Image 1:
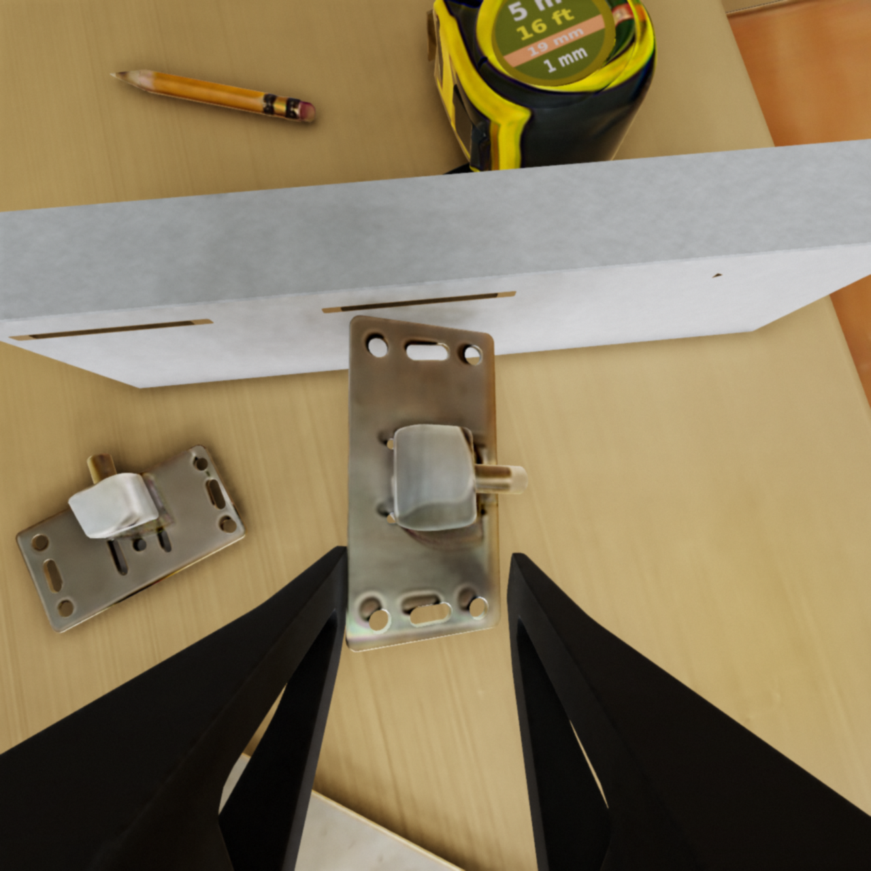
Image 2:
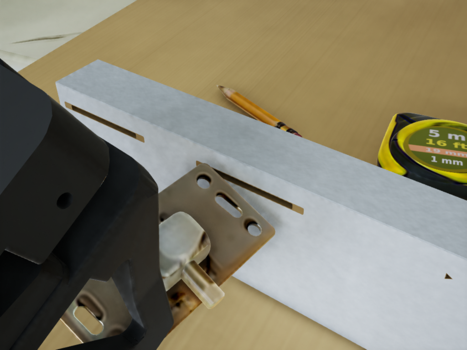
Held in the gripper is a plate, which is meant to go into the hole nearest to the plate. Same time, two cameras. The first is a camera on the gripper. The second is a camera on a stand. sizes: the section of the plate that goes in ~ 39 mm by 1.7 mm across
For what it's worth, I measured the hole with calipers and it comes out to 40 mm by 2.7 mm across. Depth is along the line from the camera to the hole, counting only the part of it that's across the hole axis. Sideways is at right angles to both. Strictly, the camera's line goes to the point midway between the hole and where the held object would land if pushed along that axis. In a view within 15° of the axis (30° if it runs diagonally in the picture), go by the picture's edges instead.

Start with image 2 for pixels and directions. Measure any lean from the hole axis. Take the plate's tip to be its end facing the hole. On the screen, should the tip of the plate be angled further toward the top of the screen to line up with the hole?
Yes

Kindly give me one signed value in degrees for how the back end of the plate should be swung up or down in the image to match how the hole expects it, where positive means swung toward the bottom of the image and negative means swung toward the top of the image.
+3°

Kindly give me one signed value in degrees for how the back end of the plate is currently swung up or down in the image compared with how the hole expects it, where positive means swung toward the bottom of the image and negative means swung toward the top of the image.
-3°

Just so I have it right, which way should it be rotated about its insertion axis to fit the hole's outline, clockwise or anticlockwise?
Anticlockwise

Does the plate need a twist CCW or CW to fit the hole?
It needs a 22° twist CCW.

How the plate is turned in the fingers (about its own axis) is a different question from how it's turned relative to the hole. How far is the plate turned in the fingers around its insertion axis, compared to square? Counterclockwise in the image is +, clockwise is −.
-23°

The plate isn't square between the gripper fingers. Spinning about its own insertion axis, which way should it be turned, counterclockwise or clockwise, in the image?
counterclockwise

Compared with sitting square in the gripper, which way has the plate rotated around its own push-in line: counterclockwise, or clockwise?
It has rotated clockwise, by 23 degrees.

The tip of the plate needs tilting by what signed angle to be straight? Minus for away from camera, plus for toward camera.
-4°

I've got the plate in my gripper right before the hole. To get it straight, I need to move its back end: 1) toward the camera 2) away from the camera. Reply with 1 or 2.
1

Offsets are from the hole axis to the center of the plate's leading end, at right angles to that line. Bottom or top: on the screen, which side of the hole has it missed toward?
bottom

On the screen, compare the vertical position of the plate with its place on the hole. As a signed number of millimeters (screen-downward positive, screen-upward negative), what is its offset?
+0.7 mm
